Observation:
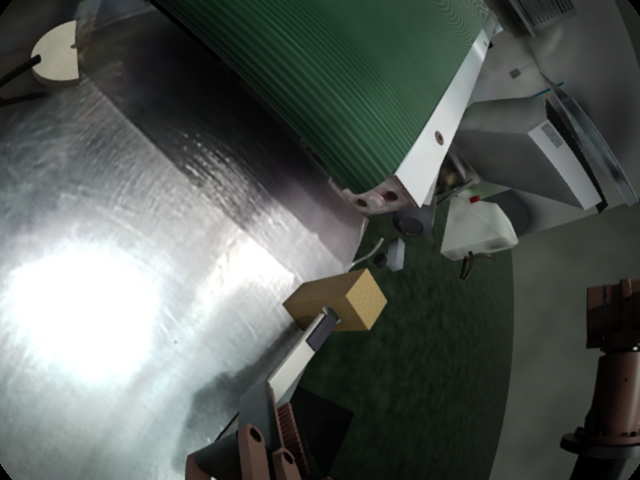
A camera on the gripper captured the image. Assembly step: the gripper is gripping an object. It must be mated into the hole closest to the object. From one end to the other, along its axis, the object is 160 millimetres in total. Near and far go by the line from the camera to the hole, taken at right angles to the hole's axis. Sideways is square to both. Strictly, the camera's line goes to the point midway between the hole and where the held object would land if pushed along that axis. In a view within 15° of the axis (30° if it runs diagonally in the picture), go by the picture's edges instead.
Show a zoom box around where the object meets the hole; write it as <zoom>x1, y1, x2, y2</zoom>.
<zoom>270, 270, 370, 370</zoom>
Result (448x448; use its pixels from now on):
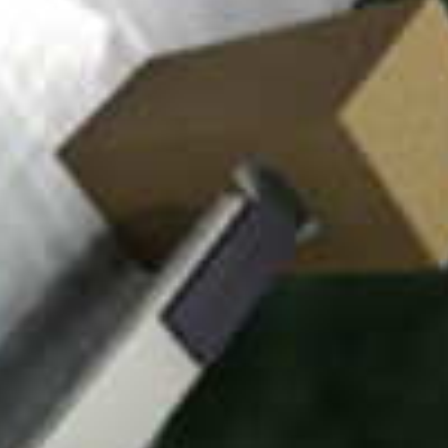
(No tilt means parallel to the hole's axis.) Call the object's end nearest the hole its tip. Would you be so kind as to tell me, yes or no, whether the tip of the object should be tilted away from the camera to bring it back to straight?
No
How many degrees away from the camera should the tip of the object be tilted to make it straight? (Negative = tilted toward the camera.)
-2.9°
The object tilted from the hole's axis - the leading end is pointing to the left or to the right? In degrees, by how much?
2.1° left
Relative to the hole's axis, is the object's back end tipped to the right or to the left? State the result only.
Right
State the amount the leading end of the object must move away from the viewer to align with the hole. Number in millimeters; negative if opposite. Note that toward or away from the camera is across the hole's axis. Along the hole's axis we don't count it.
-0.3
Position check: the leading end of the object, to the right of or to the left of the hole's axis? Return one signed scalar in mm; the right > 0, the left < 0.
0.2
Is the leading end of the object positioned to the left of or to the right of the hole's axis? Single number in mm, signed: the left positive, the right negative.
-0.2
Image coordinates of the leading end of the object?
(259, 222)
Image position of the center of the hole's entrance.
(275, 201)
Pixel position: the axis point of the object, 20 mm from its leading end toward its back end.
(198, 306)
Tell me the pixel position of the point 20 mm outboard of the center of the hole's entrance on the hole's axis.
(210, 281)
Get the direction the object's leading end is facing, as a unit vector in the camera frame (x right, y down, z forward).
[0.51, -0.50, 0.70]
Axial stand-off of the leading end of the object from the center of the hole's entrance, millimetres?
5.2 mm
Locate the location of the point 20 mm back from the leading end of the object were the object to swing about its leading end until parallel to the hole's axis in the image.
(192, 305)
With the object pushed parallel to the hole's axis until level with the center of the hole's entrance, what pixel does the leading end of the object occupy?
(276, 202)
